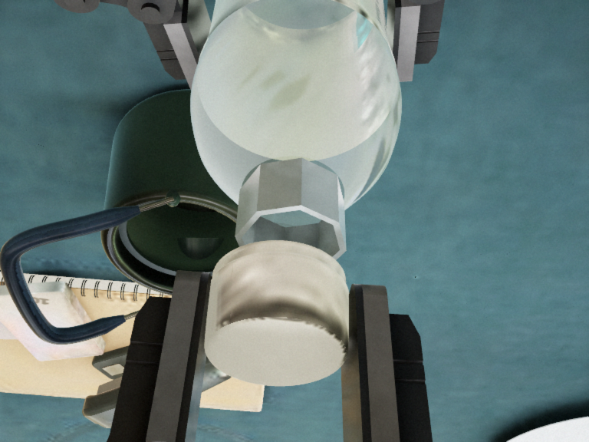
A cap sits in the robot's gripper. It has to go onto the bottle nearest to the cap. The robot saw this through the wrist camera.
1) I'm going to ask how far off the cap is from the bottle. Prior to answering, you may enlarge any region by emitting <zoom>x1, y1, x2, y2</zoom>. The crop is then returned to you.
<zoom>200, 190, 420, 410</zoom>
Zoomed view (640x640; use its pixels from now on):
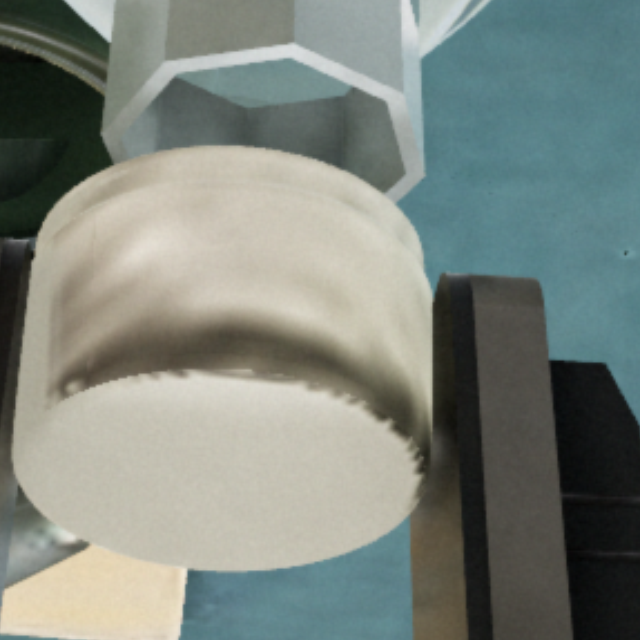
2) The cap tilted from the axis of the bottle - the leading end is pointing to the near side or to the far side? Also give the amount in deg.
Near side, 3°
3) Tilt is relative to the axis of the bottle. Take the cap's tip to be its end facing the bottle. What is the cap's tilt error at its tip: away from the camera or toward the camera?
The tip is off by 3° toward the camera.
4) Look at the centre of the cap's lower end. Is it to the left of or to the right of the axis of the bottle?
Left
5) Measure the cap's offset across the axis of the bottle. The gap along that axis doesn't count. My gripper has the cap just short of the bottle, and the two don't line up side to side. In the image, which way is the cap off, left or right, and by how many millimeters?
Left, 2.3 mm
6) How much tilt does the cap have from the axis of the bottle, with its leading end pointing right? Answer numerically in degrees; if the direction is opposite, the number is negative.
0
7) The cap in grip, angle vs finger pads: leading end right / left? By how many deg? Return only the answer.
0°
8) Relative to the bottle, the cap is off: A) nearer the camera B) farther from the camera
B
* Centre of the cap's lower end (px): [229, 263]
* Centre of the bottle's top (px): [264, 156]
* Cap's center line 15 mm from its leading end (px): [222, 434]
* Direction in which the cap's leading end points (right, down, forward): [0.02, -0.77, 0.64]
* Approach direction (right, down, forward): [0.03, -0.74, 0.68]
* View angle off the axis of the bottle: 49°
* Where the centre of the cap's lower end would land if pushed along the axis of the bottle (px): [233, 187]
